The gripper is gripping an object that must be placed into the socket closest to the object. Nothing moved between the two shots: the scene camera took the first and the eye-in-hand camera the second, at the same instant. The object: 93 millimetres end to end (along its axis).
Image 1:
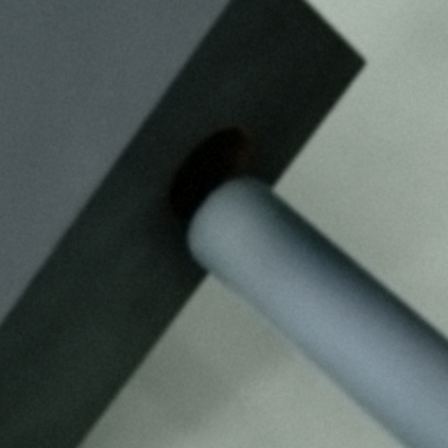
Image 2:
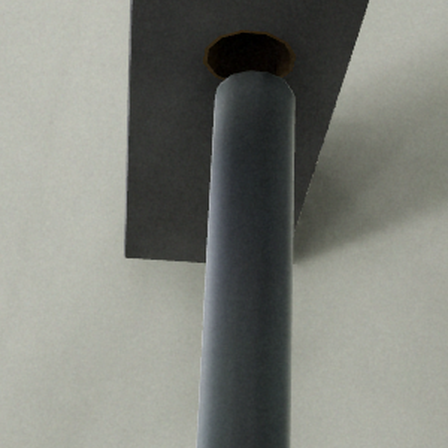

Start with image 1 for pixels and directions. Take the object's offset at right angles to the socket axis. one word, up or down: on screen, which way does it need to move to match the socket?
up
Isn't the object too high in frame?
No
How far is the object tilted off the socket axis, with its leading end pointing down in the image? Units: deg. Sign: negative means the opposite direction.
-0.9
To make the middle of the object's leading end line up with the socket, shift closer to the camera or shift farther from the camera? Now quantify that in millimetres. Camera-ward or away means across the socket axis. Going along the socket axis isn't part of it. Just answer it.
1.2 mm closer
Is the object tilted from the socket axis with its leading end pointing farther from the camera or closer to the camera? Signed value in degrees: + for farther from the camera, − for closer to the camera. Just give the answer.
0.6
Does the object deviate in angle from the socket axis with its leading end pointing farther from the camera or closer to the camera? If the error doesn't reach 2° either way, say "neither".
neither
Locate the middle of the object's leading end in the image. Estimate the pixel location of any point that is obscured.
(219, 212)
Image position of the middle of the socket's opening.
(209, 175)
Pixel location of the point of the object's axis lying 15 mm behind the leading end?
(326, 305)
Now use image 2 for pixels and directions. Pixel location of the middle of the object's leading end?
(255, 88)
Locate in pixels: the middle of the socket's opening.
(249, 59)
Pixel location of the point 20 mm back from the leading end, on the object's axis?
(250, 233)
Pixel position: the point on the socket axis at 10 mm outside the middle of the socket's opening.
(248, 127)
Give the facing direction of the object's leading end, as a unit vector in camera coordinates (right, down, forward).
[0.02, -0.89, 0.46]
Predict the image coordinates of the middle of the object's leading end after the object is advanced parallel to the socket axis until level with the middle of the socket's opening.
(255, 70)
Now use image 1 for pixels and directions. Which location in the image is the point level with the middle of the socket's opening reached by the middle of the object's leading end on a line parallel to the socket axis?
(200, 196)
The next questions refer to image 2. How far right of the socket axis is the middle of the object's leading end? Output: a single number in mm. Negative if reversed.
0.8
